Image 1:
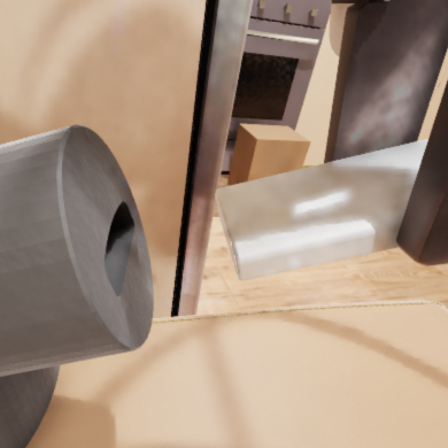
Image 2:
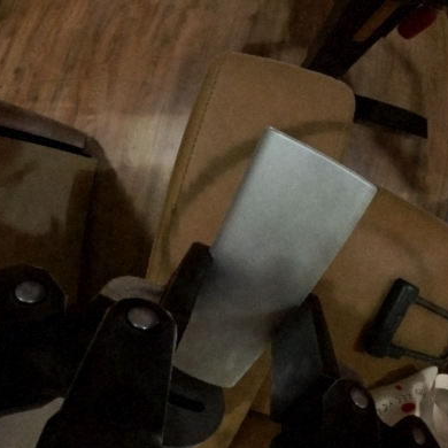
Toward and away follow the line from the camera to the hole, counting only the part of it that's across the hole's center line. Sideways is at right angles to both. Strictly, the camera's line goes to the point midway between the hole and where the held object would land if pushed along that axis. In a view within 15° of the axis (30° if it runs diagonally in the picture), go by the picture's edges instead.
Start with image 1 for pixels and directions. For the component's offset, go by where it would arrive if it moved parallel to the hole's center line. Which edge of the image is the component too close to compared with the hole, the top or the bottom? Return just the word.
bottom
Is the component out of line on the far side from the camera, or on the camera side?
On the camera side, 2 mm.
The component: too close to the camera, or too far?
Too close
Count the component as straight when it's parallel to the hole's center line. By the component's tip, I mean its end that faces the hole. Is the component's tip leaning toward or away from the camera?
It's leaning toward the camera.
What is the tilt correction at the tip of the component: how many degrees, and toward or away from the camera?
2° away from the camera
